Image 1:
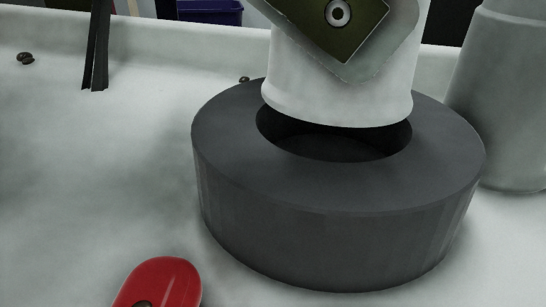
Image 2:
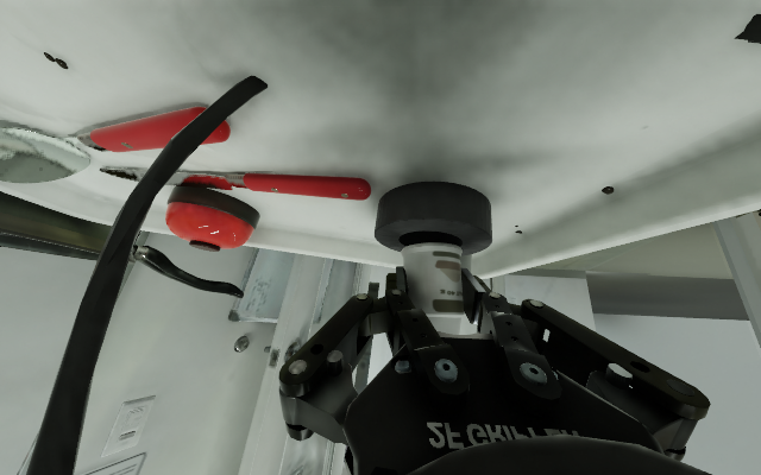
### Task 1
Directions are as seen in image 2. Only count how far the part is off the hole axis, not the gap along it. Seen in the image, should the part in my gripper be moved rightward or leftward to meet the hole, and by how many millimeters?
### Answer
Leftward, 1.1 mm
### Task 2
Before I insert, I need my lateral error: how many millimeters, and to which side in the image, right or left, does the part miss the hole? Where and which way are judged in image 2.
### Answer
1.1 mm, right
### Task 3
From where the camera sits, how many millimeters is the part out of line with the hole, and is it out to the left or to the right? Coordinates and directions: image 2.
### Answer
1.1 mm, to the right
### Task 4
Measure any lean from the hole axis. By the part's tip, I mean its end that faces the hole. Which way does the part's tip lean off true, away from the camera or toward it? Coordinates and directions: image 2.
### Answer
Toward
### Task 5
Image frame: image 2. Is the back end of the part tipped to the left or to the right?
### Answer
right
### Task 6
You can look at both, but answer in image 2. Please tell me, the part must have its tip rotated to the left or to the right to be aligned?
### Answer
To the right.
